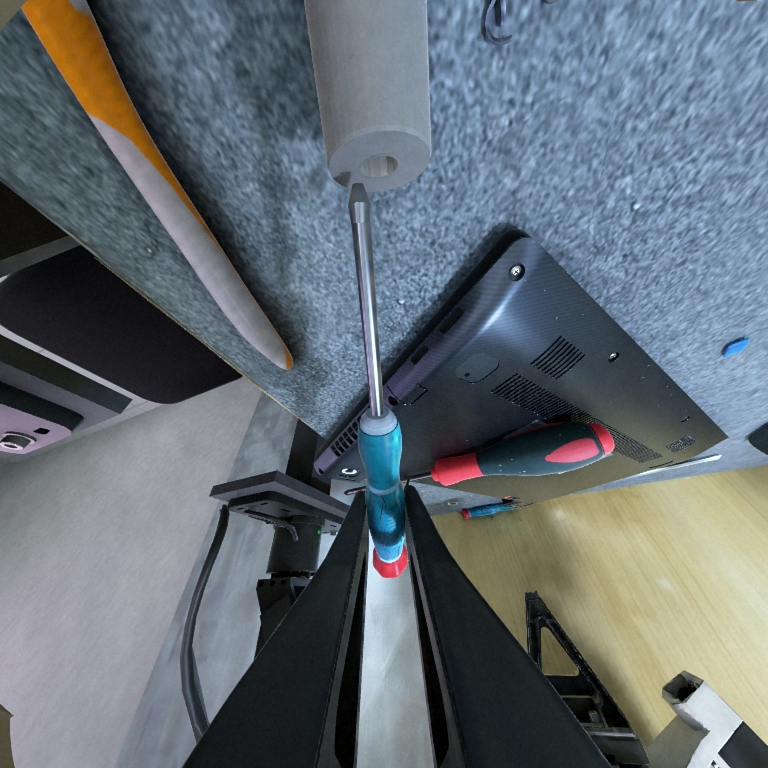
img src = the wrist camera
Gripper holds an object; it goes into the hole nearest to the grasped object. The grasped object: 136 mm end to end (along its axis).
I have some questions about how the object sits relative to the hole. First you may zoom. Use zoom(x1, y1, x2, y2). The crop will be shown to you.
zoom(260, 140, 490, 370)
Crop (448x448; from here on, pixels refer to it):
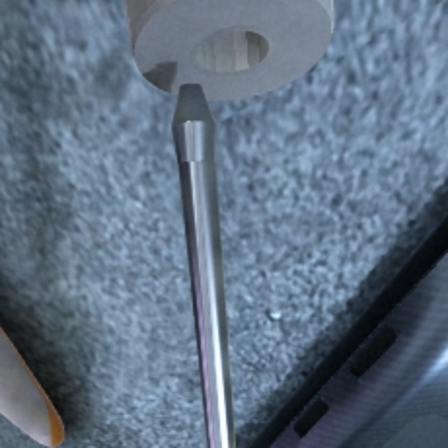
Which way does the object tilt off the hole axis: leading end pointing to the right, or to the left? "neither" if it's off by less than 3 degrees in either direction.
neither
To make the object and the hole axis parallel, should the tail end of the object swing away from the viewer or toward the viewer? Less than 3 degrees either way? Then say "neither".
Toward
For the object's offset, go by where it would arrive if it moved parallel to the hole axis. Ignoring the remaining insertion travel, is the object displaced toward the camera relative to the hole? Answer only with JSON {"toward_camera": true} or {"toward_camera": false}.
{"toward_camera": true}
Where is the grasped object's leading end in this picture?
(189, 85)
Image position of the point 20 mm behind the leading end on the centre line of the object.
(212, 310)
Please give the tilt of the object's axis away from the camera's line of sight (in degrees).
78 degrees
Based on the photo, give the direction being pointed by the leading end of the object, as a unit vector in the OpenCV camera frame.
[-0.07, -0.87, -0.49]
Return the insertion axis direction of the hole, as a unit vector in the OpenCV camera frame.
[-0.10, -0.95, -0.31]
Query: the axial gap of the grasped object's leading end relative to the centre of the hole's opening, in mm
2.9 mm
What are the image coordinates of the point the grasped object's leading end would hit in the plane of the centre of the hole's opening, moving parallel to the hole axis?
(185, 46)
